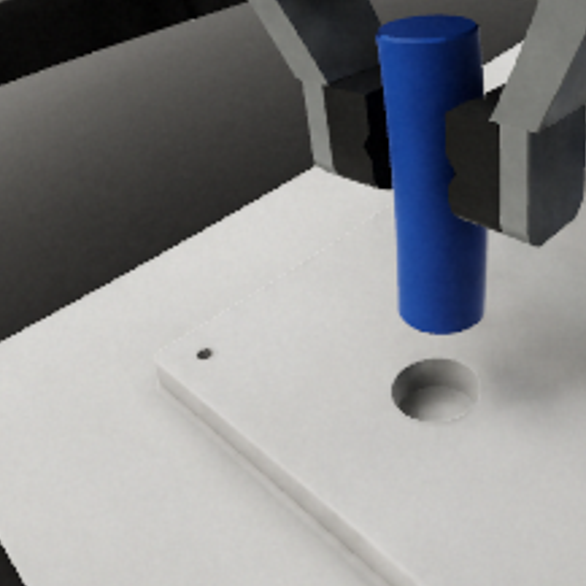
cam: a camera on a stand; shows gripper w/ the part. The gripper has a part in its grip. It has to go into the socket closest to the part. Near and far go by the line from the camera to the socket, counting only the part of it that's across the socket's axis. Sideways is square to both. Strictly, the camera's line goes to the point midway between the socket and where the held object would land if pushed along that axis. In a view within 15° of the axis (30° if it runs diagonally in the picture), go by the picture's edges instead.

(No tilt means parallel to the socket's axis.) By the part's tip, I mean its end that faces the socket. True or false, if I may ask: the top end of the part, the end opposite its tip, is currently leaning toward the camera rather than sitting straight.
False
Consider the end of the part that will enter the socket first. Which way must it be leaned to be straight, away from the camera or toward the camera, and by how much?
Away from the camera, 3°
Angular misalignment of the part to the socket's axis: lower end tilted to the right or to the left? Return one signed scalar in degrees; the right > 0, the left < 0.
-3
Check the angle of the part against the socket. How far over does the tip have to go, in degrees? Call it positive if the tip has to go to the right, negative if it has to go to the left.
+3°
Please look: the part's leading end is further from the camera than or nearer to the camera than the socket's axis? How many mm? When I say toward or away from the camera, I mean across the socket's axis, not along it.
further, 1.8 mm
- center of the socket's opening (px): [435, 388]
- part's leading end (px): [441, 309]
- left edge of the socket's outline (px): [391, 389]
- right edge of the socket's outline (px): [480, 387]
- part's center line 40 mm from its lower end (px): [433, 84]
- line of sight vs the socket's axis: 47 degrees
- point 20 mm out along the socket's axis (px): [434, 300]
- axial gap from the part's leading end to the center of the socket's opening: 16.6 mm
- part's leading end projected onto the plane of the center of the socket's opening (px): [442, 381]
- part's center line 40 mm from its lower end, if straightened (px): [423, 90]
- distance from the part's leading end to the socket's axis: 2.2 mm
